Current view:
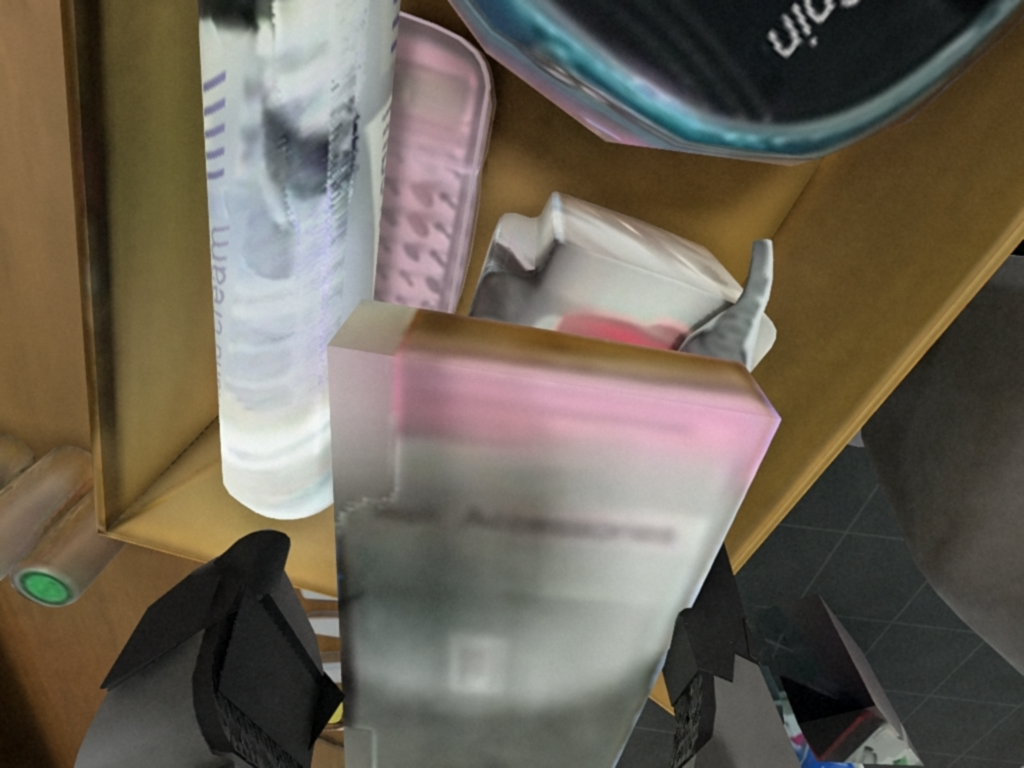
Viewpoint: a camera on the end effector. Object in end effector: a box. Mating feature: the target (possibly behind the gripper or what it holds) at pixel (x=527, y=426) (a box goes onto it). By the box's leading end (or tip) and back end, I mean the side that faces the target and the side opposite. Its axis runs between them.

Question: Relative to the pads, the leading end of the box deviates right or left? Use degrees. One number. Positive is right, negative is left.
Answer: 3

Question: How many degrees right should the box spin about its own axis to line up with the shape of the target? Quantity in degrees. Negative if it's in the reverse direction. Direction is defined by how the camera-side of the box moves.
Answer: 13

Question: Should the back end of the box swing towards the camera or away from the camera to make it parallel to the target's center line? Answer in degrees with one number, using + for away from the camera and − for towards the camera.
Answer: 0

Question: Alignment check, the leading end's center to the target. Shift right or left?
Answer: right

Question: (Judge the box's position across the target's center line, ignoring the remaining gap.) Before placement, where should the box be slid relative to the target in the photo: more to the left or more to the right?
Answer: It should be slid more to the right.

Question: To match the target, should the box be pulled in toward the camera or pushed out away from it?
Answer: Pushed out

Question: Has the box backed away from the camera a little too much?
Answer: No

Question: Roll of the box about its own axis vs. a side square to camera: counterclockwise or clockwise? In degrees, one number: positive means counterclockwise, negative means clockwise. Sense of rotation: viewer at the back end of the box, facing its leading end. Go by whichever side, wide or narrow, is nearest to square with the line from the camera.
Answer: -5

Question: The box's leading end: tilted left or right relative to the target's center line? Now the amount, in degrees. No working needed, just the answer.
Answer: 0°

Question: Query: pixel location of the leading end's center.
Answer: (504, 583)

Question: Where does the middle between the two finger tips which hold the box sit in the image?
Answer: (495, 534)

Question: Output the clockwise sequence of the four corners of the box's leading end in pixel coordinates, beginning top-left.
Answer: (362, 298), (745, 355), (586, 745), (361, 717)

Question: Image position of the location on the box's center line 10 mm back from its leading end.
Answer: (501, 618)

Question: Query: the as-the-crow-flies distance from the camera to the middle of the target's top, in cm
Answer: 20.2 cm

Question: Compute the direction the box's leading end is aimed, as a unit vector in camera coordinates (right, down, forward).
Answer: [0.04, -0.51, 0.86]

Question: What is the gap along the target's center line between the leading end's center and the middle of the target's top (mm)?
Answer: 74.1

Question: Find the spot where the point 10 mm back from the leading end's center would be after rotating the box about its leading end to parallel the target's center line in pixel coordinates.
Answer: (501, 618)

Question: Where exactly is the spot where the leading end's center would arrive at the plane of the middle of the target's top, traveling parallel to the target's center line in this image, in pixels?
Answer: (517, 416)
